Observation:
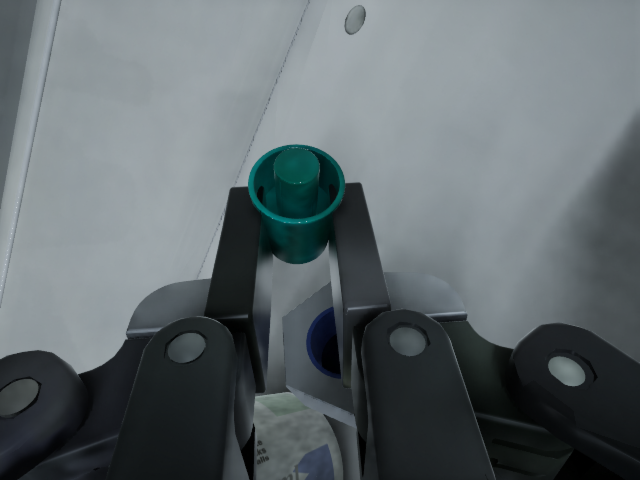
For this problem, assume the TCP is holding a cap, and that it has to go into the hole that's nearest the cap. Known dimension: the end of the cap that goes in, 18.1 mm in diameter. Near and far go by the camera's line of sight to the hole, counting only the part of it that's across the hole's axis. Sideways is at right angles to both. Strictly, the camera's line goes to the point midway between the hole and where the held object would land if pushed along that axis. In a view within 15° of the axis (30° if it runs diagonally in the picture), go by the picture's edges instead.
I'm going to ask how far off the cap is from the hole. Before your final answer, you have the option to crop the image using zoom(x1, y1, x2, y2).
zoom(140, 70, 490, 420)
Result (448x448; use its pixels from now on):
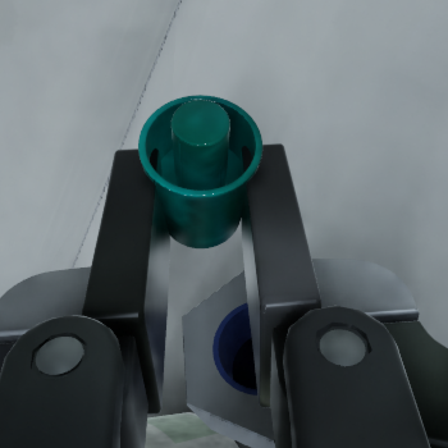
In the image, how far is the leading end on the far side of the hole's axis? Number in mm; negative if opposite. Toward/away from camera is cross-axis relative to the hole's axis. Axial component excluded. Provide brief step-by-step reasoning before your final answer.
Leading end at [201, 213], hole at [260, 345]
Gap along the axis ≈ 29.1 mm
Pushed straight in, it lands at [229, 280]
Its miss has a component of 72.1 px farther from the camera
Scale that way ≈ 4.11 px/mm
Offset = 72.1 / 4.11 = 17.5 mm
Answer: 17.5
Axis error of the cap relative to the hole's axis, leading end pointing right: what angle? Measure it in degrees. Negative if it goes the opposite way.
-11
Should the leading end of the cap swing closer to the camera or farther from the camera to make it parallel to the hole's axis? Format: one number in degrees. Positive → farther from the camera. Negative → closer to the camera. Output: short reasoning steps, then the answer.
Leading end at [201, 213]
20 mm back along its center line: [200, 152]
If it were straight, that would be at [172, 145]
The difference has a component of 14.8 px closer to the camera
At about 4.71 px/mm, that's 14.8 / 4.71 = 3.1 mm
Its back end leans asin(3.1 / 20) = 9° that way, so its leading end points farther from the camera
Answer: -9
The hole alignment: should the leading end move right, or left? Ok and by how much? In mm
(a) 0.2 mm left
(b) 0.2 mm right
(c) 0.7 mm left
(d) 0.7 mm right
d
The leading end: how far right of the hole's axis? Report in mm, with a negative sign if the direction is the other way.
-0.7
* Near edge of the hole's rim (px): [277, 385]
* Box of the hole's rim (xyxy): [218, 304, 304, 389]
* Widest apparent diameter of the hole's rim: 87 px
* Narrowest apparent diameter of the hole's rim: 83 px
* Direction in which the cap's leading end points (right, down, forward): [-0.04, 0.47, 0.88]
